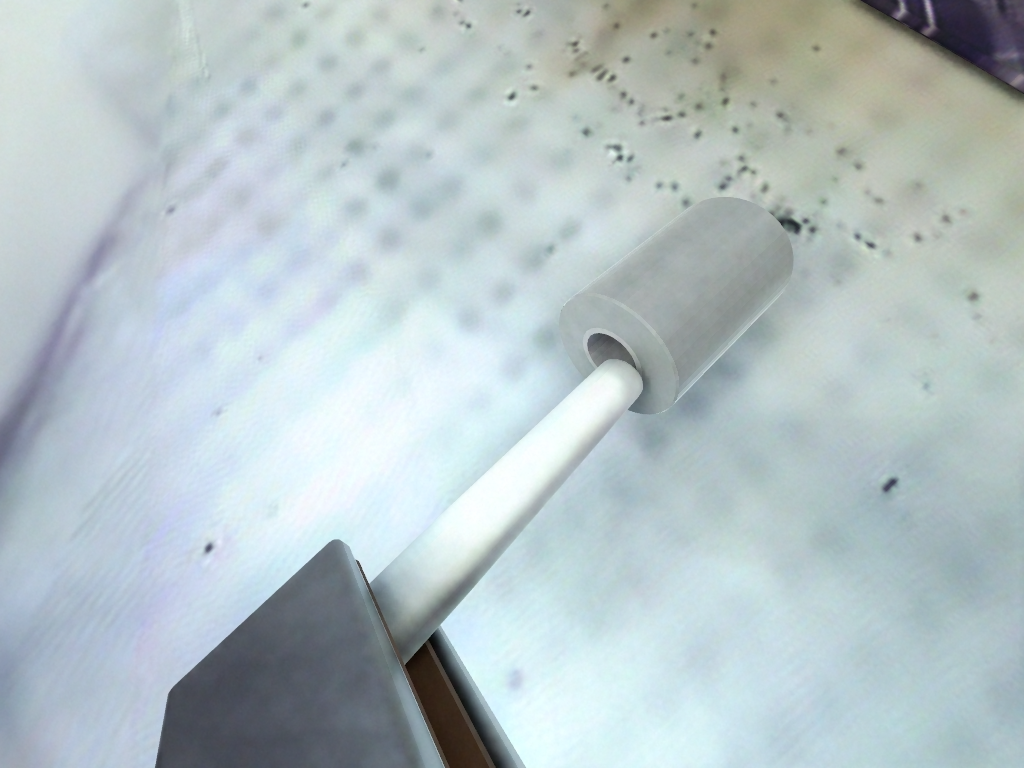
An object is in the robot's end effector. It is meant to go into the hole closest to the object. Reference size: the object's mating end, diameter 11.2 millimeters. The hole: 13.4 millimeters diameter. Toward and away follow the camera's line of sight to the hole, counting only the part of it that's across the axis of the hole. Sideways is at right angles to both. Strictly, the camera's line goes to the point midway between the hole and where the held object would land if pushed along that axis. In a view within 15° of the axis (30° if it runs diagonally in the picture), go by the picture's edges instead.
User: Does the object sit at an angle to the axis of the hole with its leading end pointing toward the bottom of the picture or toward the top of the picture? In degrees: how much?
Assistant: 3° up
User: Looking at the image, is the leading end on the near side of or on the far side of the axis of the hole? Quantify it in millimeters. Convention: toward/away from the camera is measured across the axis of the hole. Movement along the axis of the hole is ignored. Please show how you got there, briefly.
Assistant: Leading end at [625, 374], hole at [610, 358]
Gap along the axis ≈ 1.4 mm
Pushed straight in, it lands at [629, 370]
Its miss has a component of 5.6 px to the near side
Scale that way ≈ 2.56 px/mm
Offset = 5.6 / 2.56 = 2.2 mm
So: 2.2 mm to the near side
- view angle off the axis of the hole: 58°
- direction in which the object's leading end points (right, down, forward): [0.70, -0.64, 0.32]
